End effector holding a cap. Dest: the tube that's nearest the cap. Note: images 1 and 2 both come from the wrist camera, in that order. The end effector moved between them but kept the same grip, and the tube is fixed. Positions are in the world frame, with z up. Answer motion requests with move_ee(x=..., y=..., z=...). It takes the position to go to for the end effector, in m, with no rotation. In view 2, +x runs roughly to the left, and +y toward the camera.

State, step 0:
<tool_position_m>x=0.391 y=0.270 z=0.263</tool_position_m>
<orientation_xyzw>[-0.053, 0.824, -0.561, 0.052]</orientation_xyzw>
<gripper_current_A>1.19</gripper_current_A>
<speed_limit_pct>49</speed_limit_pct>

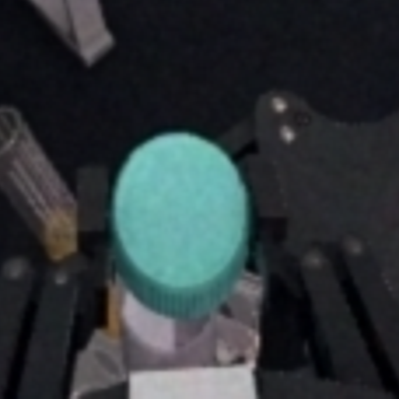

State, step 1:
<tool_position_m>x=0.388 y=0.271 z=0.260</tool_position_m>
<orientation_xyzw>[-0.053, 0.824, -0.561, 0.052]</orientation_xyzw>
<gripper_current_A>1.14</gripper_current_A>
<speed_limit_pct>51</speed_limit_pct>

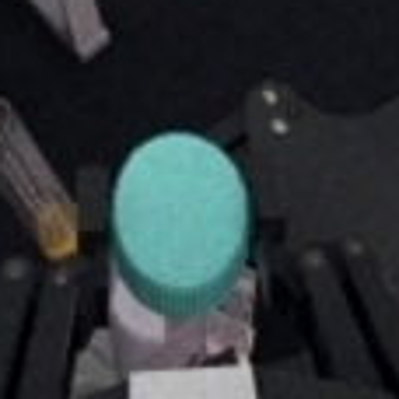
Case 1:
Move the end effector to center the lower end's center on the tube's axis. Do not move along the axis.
move_ee(x=0.394, y=0.270, z=0.260)
